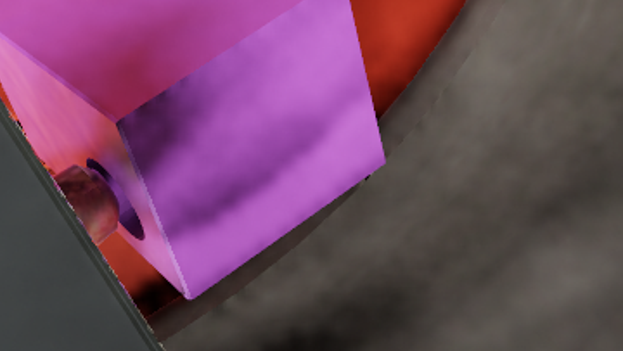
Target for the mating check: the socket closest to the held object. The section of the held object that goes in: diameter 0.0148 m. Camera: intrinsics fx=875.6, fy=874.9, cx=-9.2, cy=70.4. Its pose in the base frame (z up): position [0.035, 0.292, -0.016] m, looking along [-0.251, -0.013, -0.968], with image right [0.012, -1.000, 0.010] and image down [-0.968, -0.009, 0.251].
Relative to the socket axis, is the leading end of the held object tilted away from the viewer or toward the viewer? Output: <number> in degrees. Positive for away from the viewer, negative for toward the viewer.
-1.4

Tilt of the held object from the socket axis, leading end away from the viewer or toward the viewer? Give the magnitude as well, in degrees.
1.4° toward

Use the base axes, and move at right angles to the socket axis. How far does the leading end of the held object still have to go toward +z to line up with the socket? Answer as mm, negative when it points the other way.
-1

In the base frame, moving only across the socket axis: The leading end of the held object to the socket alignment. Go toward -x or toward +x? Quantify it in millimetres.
3 mm -x

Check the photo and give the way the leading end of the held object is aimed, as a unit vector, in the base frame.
[0.48, -0.83, -0.27]

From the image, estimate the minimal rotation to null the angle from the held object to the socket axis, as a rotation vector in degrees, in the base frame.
[1, 1, -1]

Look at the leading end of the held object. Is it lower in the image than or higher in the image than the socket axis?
higher

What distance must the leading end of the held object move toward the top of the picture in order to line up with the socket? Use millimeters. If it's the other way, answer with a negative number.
-2

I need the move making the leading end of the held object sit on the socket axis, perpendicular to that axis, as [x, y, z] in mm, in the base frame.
[-2.7, -1.1, -1.0]

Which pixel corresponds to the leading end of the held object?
(109, 187)

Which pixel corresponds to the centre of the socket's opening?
(114, 199)

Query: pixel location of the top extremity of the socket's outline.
(87, 158)

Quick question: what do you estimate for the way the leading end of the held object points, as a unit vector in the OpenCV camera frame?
[0.84, -0.52, 0.16]

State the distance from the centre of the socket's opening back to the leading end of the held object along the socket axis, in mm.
0

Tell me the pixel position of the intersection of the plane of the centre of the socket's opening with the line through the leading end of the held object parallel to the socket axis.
(109, 187)

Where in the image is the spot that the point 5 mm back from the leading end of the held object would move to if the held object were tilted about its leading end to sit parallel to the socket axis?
(85, 203)
